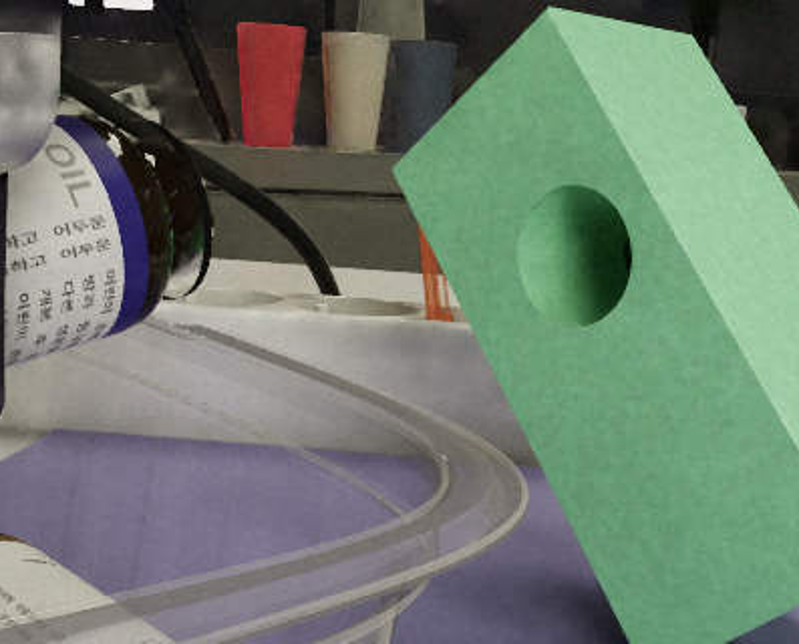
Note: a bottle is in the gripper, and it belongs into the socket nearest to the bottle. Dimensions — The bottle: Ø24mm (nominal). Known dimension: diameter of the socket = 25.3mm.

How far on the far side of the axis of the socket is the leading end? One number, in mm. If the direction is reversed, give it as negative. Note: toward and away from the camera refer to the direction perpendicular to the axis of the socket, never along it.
-12.5
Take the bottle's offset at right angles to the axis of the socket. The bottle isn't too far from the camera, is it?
No, it isn't.
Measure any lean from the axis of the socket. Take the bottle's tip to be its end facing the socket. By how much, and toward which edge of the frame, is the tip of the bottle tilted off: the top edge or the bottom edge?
11° toward the top edge
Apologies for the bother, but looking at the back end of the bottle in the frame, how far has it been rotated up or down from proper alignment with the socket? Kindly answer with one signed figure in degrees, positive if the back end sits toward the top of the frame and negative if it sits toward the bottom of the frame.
-11°
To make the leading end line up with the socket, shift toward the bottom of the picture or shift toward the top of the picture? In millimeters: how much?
down, 8.5 mm
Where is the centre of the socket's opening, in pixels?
[572, 256]
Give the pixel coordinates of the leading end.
[170, 206]
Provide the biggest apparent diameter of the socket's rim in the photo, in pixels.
142 px
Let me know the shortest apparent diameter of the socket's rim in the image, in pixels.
113 px
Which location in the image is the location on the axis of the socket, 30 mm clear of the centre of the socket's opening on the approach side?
[458, 262]
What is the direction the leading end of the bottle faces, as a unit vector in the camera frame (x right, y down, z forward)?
[0.65, -0.27, 0.72]
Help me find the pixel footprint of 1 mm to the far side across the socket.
4.5
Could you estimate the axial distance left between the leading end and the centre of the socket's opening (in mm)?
91.6 mm
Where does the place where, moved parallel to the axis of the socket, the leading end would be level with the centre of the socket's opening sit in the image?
[629, 205]
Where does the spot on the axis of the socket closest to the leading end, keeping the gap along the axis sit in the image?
[112, 281]
